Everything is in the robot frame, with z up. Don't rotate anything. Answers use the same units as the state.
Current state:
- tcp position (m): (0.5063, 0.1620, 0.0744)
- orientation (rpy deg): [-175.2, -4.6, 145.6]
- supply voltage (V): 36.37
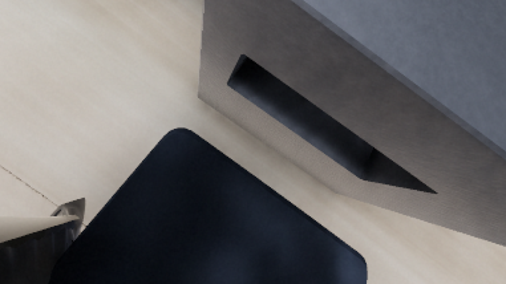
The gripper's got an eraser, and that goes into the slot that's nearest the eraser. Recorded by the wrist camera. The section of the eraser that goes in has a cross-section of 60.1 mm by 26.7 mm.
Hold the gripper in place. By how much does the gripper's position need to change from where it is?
(0.0000, 0.0000, 0.0000)
